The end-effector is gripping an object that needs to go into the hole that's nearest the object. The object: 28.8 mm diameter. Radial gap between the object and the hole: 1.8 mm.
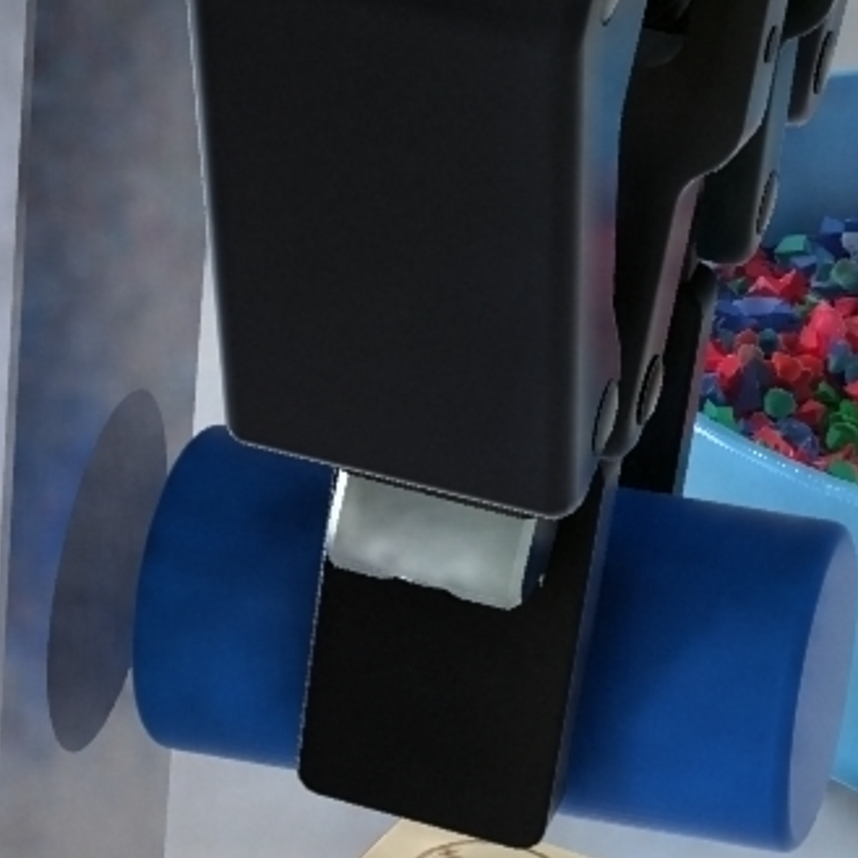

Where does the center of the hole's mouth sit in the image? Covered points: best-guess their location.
[108, 570]

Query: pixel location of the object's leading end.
[184, 584]

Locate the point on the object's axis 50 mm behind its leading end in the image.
[738, 675]

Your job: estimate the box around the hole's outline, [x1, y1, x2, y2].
[47, 389, 166, 752]

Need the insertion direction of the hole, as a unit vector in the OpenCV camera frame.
[-0.98, -0.18, 0.11]

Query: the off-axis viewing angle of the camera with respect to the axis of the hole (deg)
75 degrees

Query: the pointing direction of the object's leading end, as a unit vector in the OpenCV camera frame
[-0.97, -0.15, 0.17]

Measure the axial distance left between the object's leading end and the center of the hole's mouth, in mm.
6.7 mm

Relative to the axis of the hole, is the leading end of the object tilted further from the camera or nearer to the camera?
Further

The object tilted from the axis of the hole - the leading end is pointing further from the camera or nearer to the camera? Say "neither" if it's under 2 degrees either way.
Further

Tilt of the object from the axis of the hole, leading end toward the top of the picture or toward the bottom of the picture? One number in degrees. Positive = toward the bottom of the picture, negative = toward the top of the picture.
1

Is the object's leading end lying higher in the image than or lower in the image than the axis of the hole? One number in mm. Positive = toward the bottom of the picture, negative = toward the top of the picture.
-0.1

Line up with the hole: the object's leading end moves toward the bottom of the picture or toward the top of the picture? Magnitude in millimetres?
Down, 0.1 mm
